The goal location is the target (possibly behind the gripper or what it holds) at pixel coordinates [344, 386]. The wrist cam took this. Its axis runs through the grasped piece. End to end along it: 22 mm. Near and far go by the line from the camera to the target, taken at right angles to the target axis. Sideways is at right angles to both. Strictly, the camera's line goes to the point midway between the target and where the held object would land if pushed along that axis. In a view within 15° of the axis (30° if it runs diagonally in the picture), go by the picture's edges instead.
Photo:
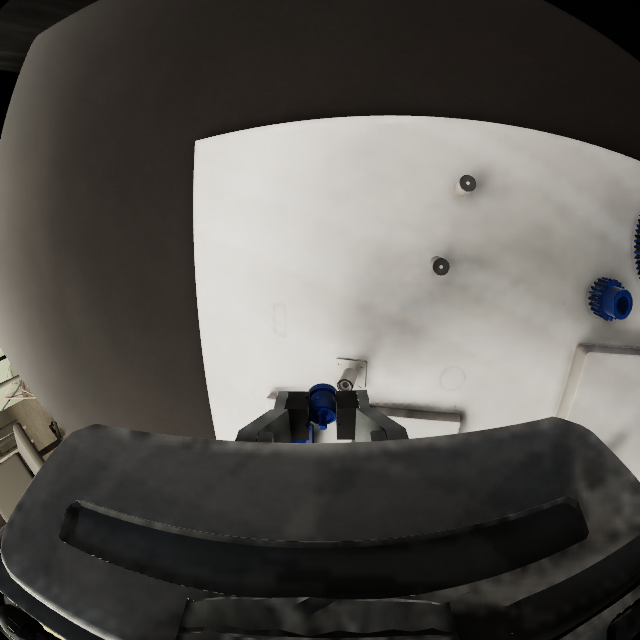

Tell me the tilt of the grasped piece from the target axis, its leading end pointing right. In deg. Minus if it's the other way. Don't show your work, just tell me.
-19
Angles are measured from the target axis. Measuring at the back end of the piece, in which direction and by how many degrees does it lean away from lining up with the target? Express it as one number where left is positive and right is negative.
-19°
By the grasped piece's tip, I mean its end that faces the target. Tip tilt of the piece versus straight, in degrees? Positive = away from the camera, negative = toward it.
-9°
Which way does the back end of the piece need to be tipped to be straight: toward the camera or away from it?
The back end needs to be tipped toward the camera.
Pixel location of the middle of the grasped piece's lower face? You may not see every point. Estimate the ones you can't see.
(322, 393)
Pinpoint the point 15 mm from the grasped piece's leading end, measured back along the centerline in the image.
(322, 416)
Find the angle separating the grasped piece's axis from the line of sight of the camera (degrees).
44°
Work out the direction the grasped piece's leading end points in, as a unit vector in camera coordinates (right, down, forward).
[0.01, -0.51, 0.86]
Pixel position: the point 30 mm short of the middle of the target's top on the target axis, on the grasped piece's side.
(330, 417)
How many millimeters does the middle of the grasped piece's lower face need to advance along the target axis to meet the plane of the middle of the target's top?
10.6 mm
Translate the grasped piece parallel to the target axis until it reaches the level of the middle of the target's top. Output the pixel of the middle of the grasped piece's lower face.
(328, 384)
